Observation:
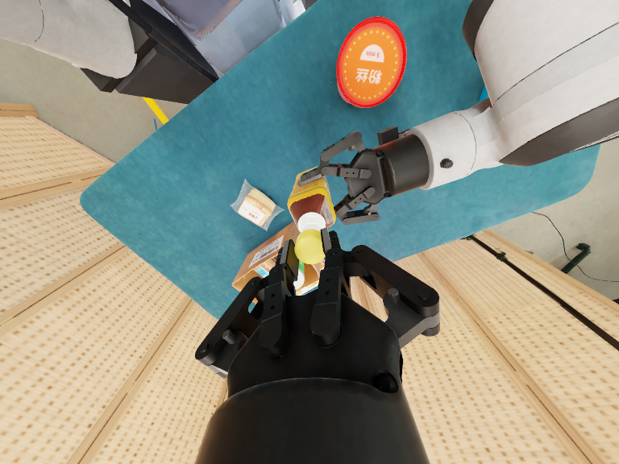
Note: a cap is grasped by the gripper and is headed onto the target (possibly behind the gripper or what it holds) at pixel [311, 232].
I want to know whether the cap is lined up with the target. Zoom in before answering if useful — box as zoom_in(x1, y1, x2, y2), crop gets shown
zoom_in(270, 180, 370, 280)
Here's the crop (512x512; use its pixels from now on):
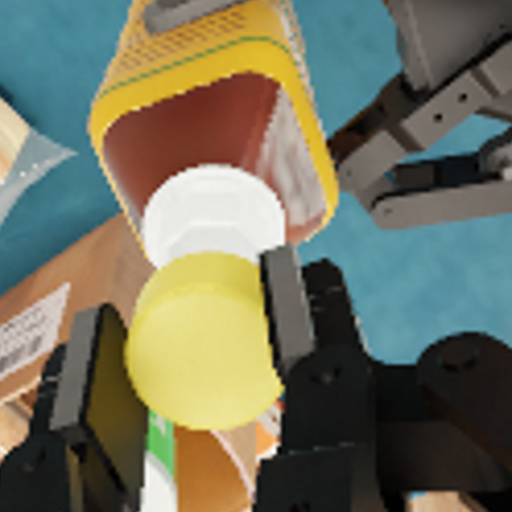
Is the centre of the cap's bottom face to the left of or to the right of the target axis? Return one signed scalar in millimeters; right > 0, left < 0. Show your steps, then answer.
Leading end at (212, 322), target at (213, 270)
Gap along the axis ≈ 17.3 mm
Pushed straight on, it lands at (213, 278)
Its miss has a component of 0.1 px right
Scale that way ≈ 4.65 px/mm
Offset = 0.1 / 4.65 = 0.0 mm
Answer: 0.0
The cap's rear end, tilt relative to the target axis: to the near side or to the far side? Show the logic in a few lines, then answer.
If it were straight, the cap would be seen about 34° from end-on
It's seen about 25° from end-on
Its rear end leans 34 - 25 = 9° to the near side, so its leading end points to the far side
Answer: near side
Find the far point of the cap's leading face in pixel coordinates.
(211, 389)
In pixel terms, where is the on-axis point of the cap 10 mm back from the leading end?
(209, 344)
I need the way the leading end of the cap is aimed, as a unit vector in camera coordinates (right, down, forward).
[0.07, -0.37, 0.93]
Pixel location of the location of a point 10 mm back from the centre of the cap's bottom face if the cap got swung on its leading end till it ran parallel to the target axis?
(212, 351)
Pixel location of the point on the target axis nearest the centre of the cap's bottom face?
(212, 313)
